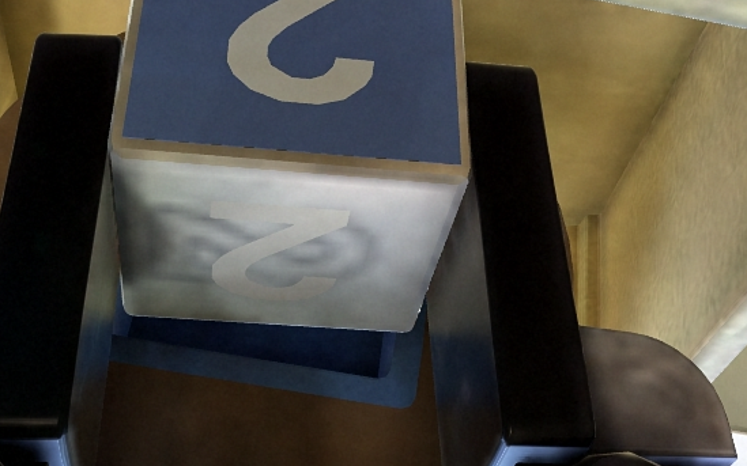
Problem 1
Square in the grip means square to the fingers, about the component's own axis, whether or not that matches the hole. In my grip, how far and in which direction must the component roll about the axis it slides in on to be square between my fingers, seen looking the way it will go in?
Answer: 2° counterclockwise
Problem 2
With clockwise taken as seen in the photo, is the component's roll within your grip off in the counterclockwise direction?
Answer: No
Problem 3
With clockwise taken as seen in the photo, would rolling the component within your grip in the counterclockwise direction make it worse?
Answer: No
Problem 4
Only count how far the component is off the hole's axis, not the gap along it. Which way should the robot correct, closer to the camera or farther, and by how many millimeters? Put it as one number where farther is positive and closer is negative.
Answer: +2.4 mm
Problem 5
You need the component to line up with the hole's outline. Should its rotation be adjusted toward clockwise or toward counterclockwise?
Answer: It should be adjusted toward clockwise.
